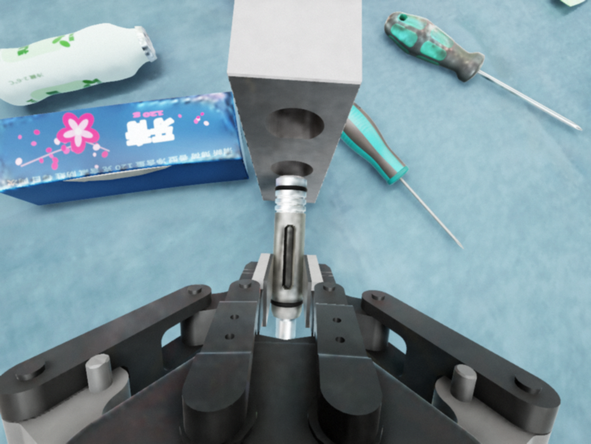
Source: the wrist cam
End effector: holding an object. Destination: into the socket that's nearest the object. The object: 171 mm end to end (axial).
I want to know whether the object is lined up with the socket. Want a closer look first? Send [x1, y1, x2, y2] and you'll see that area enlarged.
[200, 110, 360, 270]
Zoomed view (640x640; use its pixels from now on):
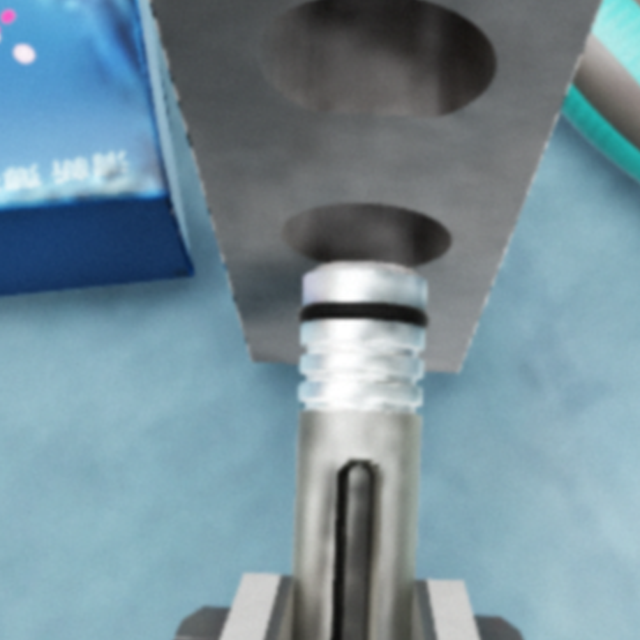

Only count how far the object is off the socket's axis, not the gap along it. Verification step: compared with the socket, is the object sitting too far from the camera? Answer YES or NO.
YES

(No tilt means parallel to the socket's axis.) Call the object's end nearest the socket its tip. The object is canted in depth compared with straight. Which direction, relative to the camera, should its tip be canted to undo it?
Away from the camera

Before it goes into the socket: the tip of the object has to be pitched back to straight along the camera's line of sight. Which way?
Away from the lens

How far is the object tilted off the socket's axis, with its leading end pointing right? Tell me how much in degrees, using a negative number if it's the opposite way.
-1

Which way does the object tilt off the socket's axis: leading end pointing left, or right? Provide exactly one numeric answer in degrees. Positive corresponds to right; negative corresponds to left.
-1
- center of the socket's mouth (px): (366, 239)
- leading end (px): (365, 270)
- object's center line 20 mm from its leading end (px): (360, 412)
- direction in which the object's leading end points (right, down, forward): [0.04, -1.00, 0.02]
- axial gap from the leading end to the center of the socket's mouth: 3 mm
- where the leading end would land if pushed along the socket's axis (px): (366, 249)
